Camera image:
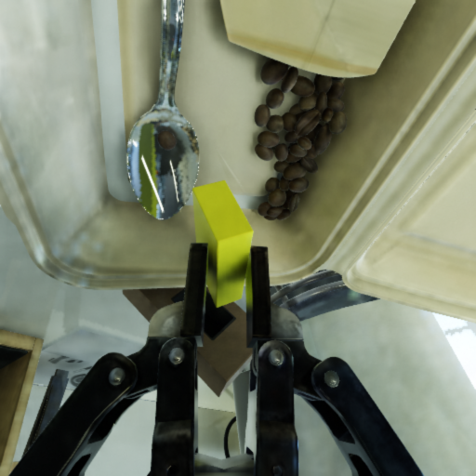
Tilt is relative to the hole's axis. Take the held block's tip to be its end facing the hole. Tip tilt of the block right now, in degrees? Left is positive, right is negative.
-6°

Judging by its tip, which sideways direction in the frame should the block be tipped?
Left

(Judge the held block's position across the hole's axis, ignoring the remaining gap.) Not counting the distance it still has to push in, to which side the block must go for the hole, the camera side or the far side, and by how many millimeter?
To the camera side, 3 mm.

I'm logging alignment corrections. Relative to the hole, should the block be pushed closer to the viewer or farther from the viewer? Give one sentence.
It should be pushed closer to the viewer.

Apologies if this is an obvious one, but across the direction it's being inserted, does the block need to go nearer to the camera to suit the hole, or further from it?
nearer

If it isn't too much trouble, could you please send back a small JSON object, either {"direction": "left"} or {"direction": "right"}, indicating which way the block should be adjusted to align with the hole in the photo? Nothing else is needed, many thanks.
{"direction": "left"}

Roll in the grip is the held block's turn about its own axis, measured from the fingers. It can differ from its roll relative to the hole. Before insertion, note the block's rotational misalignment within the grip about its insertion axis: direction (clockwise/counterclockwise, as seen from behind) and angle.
Counterclockwise, 23°

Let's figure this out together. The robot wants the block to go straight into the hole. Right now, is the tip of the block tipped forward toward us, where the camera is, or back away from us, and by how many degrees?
Back away from us, 7 degrees.

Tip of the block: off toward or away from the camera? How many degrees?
Away, 7°

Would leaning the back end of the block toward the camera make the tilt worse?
Yes

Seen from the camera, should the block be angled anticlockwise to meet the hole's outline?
Yes

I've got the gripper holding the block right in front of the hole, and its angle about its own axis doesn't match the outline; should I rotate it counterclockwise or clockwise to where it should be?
Rotate it 24° counterclockwise.
